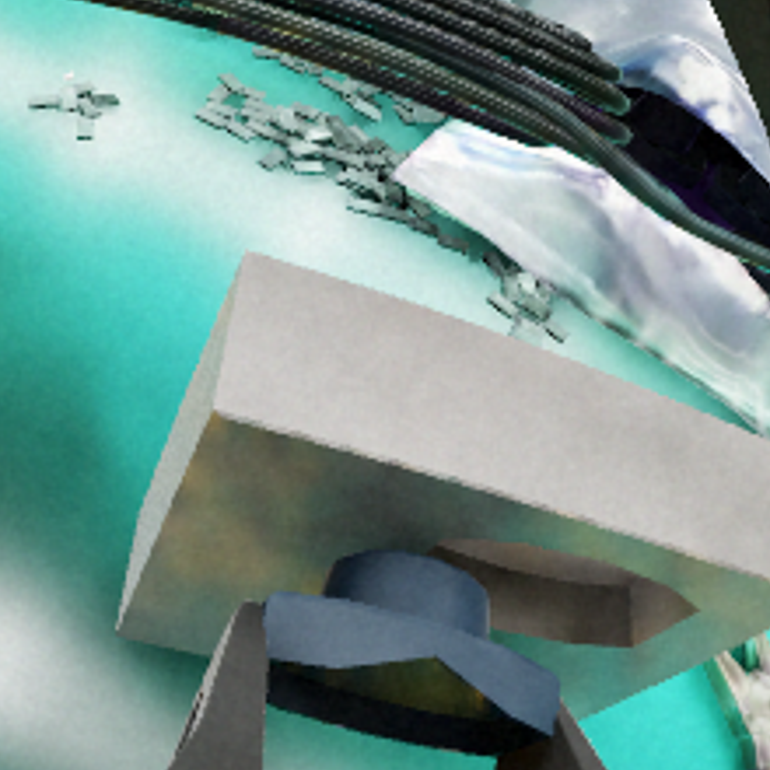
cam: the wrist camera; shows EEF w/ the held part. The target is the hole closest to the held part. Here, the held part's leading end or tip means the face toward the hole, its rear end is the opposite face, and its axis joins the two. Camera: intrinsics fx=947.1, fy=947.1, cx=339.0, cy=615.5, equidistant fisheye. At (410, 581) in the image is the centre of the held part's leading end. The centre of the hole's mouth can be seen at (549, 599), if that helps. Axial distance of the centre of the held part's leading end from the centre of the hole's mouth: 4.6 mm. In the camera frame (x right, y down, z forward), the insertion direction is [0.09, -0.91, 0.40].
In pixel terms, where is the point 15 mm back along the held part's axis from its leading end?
(397, 664)

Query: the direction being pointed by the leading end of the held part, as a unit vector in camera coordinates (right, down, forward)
[0.16, -0.91, 0.37]

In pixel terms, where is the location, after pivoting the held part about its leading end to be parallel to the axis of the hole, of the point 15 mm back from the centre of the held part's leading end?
(404, 664)

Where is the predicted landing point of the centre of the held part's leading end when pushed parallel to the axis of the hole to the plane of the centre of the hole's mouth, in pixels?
(411, 557)

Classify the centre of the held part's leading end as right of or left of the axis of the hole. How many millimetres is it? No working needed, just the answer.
25 mm left

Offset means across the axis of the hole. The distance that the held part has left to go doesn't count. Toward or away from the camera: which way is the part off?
Toward the camera

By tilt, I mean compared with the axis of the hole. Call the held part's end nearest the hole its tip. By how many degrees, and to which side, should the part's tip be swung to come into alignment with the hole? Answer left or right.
5 degrees, left
